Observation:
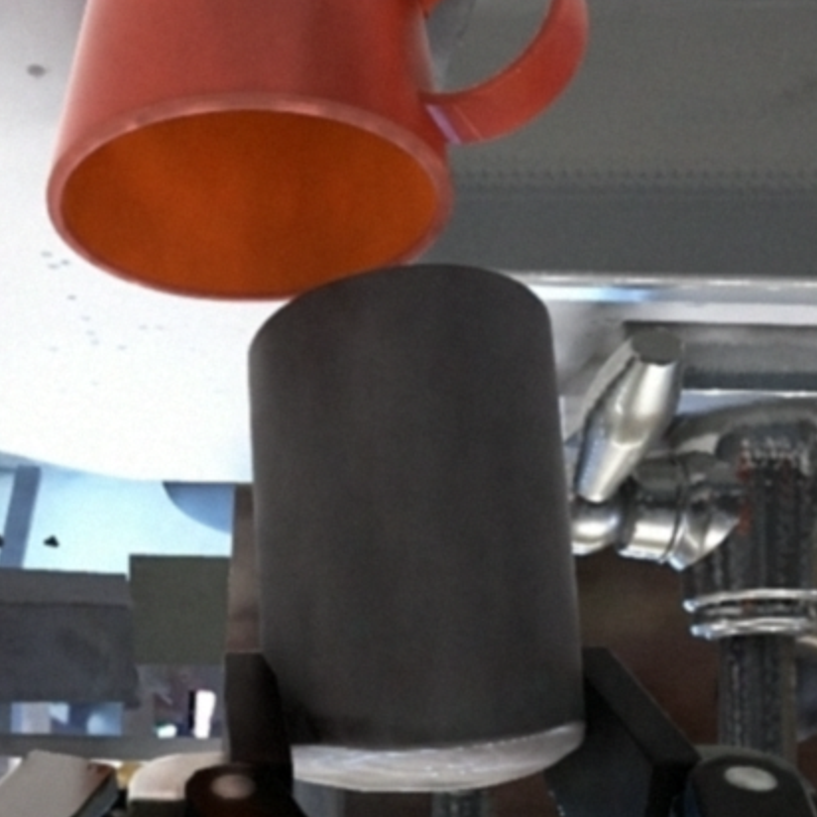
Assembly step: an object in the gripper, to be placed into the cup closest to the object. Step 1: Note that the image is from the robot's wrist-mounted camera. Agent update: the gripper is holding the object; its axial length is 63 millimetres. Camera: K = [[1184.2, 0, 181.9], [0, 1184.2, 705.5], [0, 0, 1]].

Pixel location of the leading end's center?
(395, 346)
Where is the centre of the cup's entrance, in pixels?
(247, 219)
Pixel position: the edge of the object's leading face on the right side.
(547, 334)
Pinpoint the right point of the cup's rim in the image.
(437, 214)
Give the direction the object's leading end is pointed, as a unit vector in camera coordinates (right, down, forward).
[-0.03, -0.98, 0.21]
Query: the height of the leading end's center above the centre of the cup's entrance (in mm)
18.0 mm
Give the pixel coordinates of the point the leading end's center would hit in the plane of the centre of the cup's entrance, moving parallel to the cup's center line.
(397, 226)
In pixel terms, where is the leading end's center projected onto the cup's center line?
(244, 339)
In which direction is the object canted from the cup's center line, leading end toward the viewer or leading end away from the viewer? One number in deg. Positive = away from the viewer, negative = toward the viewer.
7
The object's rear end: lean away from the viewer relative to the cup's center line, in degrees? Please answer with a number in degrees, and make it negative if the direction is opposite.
-7
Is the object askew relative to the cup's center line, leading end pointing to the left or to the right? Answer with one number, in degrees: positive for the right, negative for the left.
-4
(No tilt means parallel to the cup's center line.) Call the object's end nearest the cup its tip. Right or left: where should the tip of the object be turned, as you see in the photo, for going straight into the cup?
right
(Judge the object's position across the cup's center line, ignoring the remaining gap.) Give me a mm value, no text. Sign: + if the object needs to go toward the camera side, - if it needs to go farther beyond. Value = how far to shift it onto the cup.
3.4
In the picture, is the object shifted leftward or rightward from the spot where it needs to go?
It's shifted rightward.
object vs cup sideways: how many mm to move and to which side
21.7 mm, left
